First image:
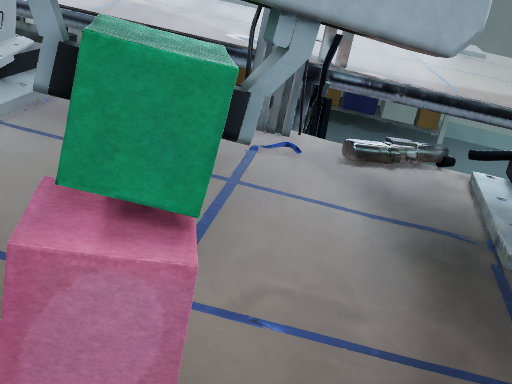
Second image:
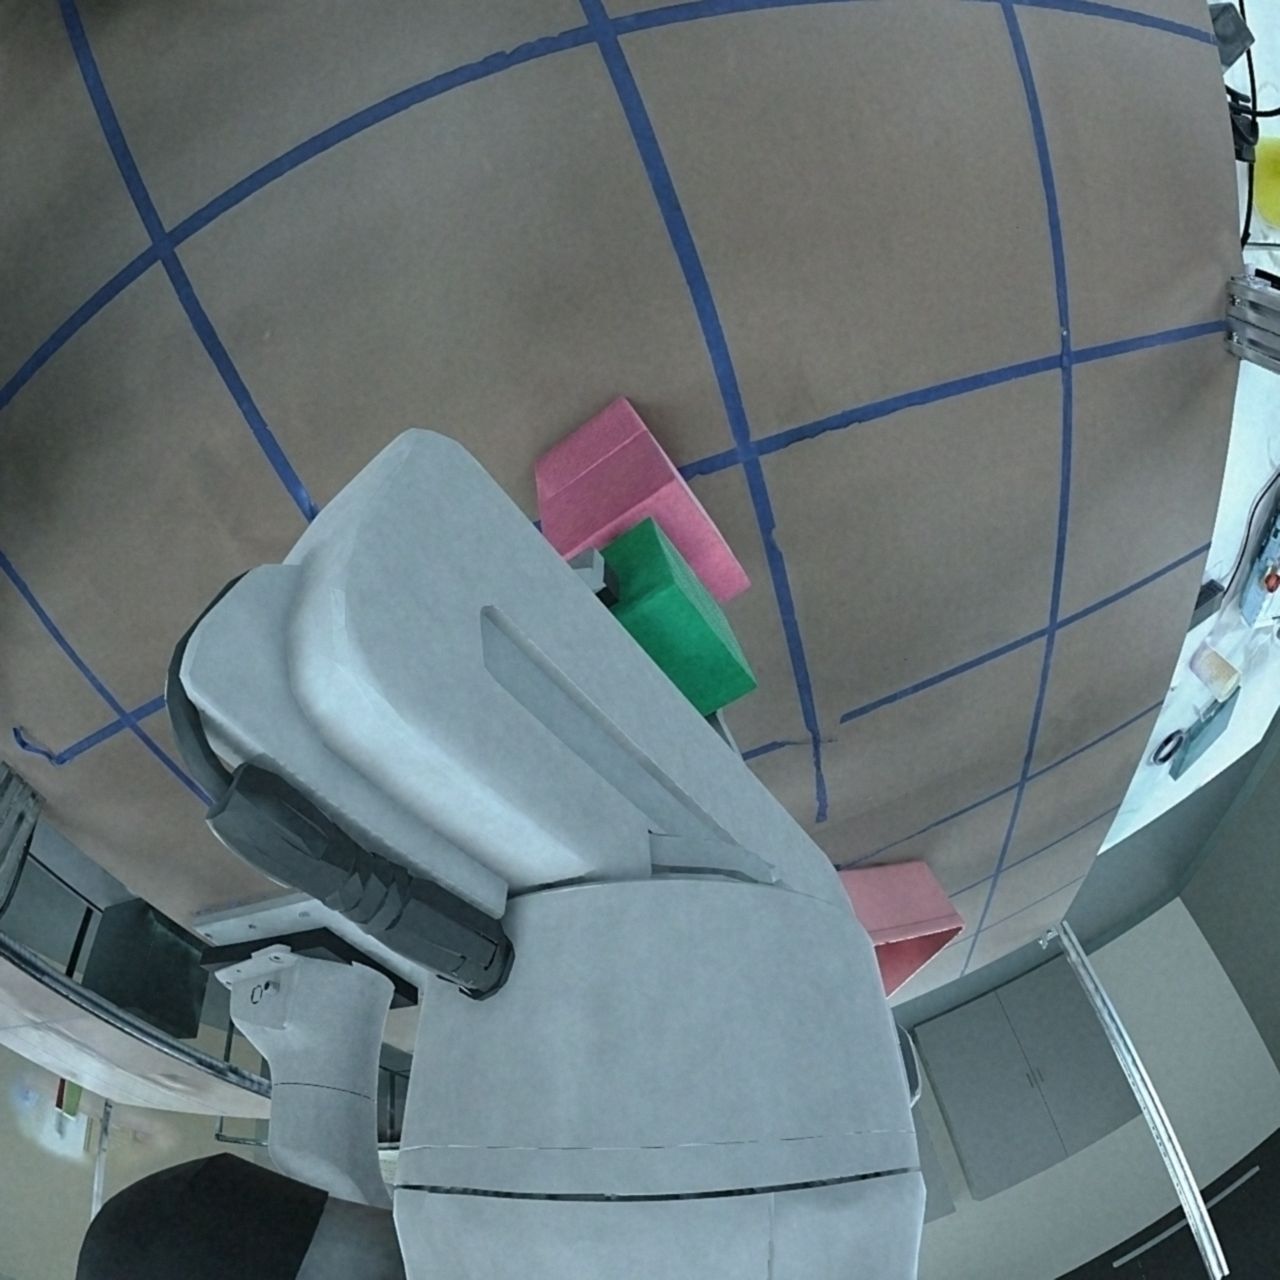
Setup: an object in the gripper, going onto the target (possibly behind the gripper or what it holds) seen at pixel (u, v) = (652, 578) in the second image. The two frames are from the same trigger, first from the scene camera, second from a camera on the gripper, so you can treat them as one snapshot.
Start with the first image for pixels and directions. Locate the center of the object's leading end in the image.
(132, 175)
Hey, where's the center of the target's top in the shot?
(113, 216)
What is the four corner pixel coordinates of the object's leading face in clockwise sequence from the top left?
(73, 138), (193, 168), (199, 219), (54, 184)
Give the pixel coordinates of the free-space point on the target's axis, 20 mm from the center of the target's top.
(121, 161)
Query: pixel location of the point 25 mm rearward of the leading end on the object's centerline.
(150, 108)
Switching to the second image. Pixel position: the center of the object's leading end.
(629, 602)
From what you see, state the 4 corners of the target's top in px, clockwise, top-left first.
(543, 570), (678, 477), (753, 586), (631, 663)
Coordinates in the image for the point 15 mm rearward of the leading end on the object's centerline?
(633, 623)
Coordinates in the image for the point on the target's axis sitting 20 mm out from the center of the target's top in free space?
(662, 606)
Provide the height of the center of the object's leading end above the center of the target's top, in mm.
12.0
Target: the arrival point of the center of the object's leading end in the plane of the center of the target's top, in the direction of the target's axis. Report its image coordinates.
(625, 585)
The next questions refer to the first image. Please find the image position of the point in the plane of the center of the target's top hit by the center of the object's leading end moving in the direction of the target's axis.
(127, 206)
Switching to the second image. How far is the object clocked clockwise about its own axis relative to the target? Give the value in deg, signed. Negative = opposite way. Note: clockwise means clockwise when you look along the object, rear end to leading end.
-1
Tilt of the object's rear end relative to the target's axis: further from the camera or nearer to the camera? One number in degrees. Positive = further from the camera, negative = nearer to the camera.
-6
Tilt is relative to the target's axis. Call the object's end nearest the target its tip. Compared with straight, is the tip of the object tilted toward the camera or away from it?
The tip is tilted 6° away from the camera.
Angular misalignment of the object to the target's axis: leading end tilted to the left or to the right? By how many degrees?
3 degrees right
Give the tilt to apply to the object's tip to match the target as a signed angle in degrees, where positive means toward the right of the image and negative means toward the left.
-3°
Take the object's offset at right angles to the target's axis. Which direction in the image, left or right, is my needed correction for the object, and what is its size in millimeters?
Right, 10.9 mm
